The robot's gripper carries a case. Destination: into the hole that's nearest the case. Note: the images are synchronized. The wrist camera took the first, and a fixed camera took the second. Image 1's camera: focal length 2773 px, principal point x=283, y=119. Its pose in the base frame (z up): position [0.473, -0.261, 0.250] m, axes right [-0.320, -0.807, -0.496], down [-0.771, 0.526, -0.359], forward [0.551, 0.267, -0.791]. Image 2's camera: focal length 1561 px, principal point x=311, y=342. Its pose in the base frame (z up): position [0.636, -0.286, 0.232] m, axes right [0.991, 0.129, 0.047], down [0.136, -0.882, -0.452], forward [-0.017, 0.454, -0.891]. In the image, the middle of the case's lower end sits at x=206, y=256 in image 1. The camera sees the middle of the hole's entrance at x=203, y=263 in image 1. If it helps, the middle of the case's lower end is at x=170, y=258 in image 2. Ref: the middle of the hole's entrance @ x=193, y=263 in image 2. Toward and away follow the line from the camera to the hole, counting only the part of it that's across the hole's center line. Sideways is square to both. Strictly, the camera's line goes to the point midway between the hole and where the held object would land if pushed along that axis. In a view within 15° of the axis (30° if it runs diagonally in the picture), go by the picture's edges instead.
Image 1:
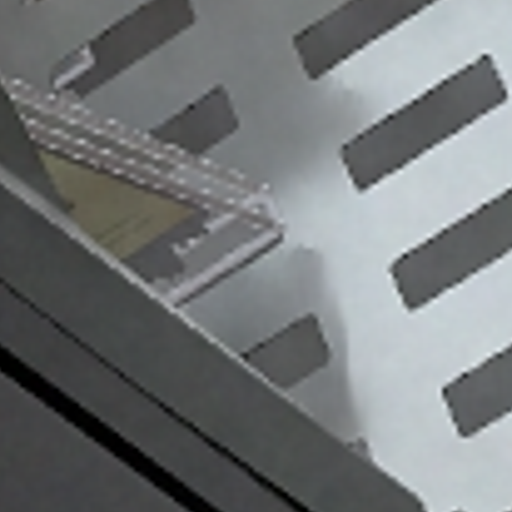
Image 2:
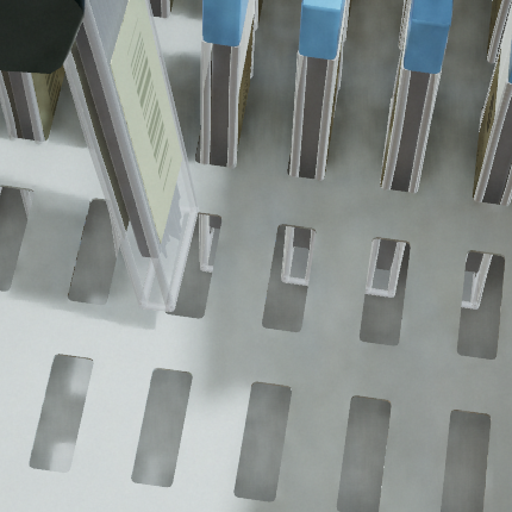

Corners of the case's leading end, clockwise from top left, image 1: x=124, y=279, x=271, y=184, x=292, y=232, x=143, y=326
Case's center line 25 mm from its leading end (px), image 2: x=140, y=150

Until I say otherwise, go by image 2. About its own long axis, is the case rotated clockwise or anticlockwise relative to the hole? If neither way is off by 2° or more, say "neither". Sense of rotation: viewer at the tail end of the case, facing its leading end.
neither

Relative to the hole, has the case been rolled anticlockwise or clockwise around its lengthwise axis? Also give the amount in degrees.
Clockwise, 2°

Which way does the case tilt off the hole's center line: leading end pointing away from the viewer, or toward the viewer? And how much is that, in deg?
Toward, 5°

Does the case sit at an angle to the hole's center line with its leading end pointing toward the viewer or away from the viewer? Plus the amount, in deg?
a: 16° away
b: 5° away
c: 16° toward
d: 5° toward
d
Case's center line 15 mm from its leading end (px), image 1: x=121, y=225
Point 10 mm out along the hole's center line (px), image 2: x=192, y=228
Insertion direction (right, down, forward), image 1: [0.50, 0.36, 0.79]
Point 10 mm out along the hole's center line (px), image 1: x=149, y=229
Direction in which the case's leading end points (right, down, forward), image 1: [0.49, 0.23, 0.84]
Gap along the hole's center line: 5.2 mm

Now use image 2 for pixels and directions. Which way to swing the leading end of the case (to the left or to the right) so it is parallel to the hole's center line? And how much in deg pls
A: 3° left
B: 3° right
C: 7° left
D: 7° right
C

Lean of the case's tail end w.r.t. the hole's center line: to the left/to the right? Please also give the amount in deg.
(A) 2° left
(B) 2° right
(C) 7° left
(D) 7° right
C

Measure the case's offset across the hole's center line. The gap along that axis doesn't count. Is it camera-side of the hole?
Yes.

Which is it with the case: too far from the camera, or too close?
Too close to the camera, 2.0 mm.
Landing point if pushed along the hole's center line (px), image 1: x=234, y=273
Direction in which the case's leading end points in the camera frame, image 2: [0.08, 0.51, 0.86]
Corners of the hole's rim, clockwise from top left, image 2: x=183, y=209, x=223, y=215, x=204, y=320, x=163, y=314
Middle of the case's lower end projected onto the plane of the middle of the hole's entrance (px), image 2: x=171, y=276

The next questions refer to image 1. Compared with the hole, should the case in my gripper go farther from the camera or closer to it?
It should go farther from the camera.

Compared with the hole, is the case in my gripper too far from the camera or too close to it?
It's too close to the camera.

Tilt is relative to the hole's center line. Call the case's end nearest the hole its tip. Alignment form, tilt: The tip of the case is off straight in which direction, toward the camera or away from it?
The tip is off straight by 5° away from the camera.
